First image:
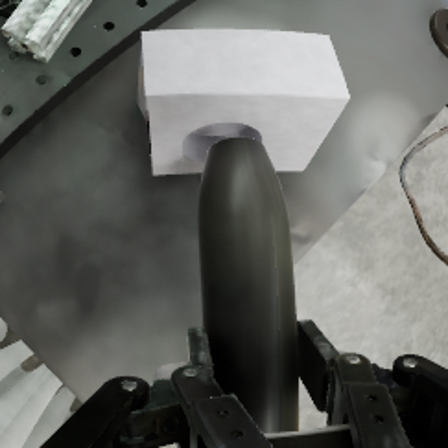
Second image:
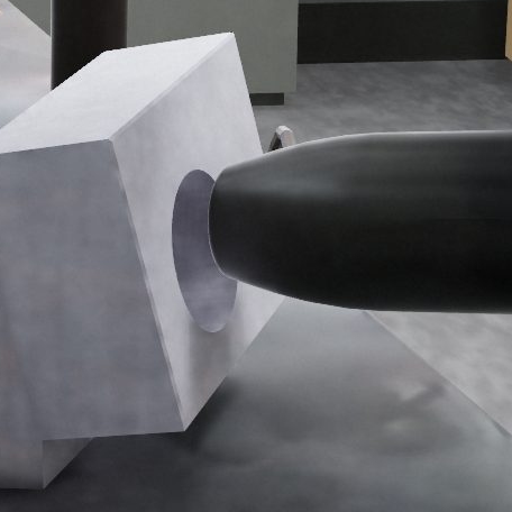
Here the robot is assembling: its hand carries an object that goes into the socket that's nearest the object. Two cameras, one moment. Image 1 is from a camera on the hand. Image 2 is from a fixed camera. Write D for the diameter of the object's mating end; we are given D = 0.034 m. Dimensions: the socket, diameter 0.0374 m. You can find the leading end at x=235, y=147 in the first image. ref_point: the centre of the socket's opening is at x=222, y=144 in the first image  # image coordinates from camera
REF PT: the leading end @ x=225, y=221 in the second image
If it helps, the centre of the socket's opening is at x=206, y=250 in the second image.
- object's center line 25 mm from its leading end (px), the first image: x=241, y=200
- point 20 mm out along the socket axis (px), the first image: x=227, y=183
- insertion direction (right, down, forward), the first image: [-0.05, -0.99, 0.16]
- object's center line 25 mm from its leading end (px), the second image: x=329, y=222
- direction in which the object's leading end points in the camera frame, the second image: [-0.92, 0.00, 0.38]
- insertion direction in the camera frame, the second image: [-0.91, 0.11, 0.40]
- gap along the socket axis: 0.41 cm
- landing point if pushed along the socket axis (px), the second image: x=208, y=223
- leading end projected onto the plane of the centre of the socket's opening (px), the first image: x=234, y=139

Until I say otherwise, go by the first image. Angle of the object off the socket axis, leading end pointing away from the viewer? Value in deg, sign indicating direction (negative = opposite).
-6.0

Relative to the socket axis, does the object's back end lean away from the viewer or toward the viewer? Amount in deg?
6.0 degrees away

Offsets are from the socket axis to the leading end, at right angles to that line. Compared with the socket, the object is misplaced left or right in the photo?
Right

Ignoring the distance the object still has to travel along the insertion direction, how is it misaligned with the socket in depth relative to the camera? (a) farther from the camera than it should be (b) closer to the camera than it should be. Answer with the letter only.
b

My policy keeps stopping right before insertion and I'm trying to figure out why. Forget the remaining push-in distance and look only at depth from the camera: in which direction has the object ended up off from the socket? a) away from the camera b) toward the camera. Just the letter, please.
b
